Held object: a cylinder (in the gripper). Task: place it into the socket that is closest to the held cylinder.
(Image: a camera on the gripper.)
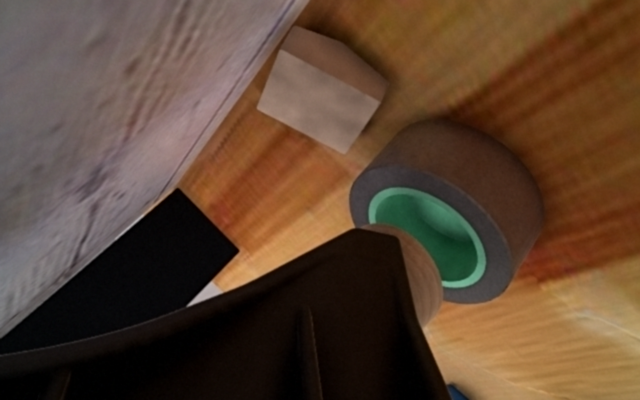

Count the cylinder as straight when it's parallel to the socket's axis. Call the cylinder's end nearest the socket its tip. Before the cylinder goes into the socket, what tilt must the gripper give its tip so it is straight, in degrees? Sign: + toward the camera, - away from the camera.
+13°

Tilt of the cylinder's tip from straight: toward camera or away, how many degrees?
Away, 13°

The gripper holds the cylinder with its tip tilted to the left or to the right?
The tip is tilted to the right.

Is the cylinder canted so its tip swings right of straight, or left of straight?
Right

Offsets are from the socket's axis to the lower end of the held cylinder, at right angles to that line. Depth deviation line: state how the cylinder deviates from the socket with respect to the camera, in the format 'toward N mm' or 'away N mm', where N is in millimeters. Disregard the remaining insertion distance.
toward 3.4 mm

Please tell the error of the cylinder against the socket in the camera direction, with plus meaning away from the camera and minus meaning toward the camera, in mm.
-3.4 mm

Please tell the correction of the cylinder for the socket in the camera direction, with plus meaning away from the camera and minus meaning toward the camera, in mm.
+3.4 mm
